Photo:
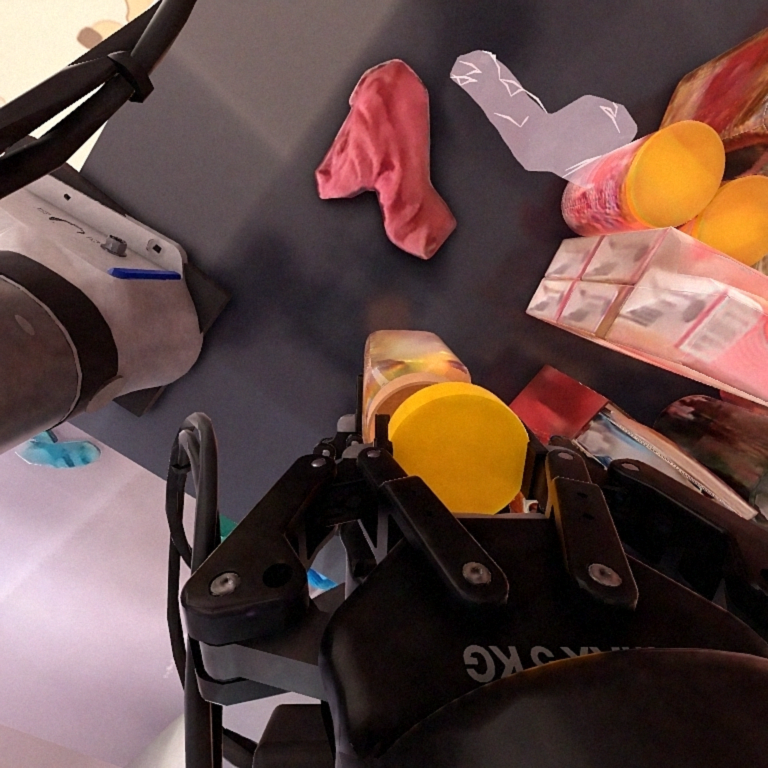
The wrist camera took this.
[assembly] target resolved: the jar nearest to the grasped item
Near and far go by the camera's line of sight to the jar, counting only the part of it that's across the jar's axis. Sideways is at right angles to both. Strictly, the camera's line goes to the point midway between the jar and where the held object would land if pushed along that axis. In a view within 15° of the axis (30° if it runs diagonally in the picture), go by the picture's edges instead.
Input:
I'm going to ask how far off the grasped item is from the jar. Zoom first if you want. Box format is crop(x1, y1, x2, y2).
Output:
crop(300, 320, 580, 600)
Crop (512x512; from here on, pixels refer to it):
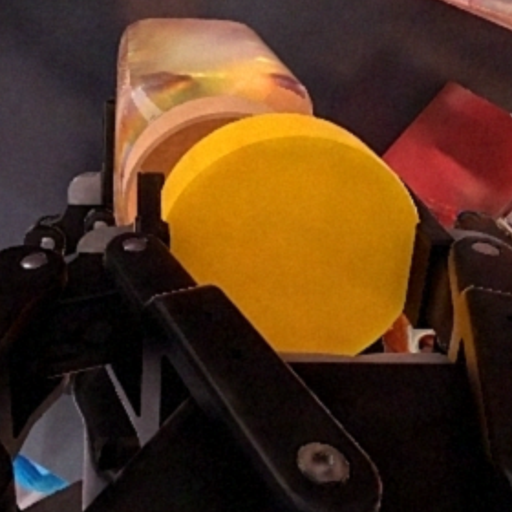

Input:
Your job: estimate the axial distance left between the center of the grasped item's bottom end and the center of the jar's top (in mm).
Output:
16.0 mm

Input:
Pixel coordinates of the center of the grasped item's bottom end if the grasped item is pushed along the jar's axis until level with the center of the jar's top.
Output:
x=261, y=199

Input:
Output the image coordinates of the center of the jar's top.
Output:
x=224, y=207

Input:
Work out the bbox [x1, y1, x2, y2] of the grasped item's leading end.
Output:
[153, 113, 396, 336]

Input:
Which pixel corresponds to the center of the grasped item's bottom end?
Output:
x=275, y=230

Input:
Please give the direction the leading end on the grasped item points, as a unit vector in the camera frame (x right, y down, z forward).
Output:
[-0.01, -0.28, 0.96]

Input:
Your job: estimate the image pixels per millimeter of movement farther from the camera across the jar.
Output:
3.3

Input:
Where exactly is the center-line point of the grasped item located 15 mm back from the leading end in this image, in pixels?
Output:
x=288, y=261

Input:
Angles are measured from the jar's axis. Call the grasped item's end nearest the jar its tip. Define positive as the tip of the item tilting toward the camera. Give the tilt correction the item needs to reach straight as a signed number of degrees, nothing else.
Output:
4

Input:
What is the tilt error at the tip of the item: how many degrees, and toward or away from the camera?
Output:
4° away from the camera
